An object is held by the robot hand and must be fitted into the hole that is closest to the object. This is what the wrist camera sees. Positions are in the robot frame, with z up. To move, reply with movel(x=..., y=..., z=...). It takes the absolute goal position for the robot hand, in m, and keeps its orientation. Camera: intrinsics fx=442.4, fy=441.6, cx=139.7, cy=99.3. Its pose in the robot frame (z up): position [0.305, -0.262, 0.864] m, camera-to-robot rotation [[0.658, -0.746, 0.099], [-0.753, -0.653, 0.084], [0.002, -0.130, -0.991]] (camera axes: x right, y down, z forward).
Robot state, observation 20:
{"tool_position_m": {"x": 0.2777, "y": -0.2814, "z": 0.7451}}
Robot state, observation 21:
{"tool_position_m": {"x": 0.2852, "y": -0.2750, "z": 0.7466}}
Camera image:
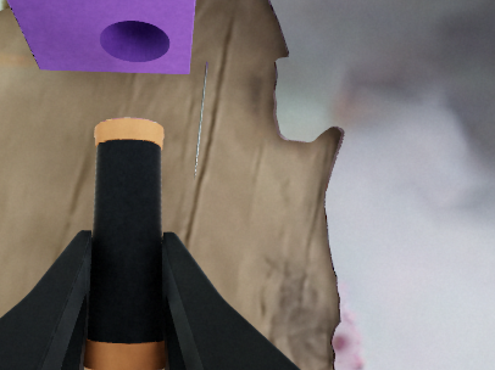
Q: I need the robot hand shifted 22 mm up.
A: movel(x=0.2852, y=-0.2750, z=0.7686)
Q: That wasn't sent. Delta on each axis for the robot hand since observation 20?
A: {"x": 0.0075, "y": 0.0064, "z": 0.0015}
